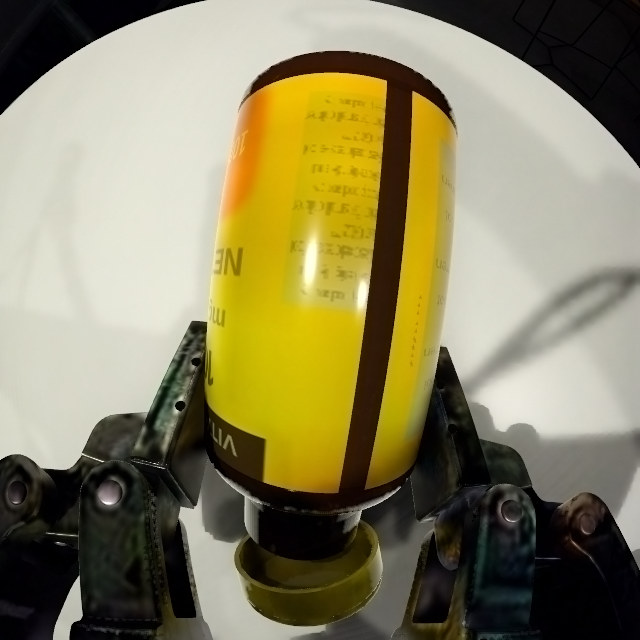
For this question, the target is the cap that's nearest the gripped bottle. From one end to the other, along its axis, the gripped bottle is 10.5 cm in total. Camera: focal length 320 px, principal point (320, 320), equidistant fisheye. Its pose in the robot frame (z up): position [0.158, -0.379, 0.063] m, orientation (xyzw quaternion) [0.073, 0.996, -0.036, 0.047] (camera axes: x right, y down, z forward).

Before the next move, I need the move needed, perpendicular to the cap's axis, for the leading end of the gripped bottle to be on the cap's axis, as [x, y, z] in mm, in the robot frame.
[-0.2, 0.0, 2.0]

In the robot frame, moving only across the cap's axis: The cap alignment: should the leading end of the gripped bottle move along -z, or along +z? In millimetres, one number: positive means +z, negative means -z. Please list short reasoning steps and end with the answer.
Move right ≈ -0.4 mm, along [-0.97, 0.00, -0.25]
Move farther from the camera ≈ -2.0 mm, along [0.25, 0.00, -0.97]
z: -0.4 × -0.25 + -2.0 × -0.97 = 2.0 mm
=> +2.0

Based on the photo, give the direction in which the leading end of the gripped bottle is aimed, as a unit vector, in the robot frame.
[0.27, 0.95, -0.15]

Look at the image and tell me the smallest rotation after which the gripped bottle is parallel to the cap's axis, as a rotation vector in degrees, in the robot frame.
[9, 0, 16]

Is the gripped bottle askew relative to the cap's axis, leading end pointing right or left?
Left

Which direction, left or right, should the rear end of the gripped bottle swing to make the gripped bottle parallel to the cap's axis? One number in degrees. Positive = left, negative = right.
+13

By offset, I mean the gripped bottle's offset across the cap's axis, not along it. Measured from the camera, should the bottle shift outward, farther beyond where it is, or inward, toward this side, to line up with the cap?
Inward

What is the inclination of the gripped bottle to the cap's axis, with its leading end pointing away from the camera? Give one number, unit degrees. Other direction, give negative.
+13

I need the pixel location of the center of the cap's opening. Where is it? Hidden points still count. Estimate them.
(305, 546)

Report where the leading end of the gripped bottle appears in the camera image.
(301, 520)

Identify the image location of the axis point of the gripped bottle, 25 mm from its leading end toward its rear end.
(310, 444)

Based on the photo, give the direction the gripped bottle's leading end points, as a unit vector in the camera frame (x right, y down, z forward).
[-0.11, 0.99, 0.10]

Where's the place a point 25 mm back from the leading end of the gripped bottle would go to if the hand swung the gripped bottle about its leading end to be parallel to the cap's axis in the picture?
(285, 437)

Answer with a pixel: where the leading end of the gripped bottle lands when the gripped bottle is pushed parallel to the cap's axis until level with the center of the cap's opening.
(305, 542)

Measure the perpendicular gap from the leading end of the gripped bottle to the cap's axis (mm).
2.0
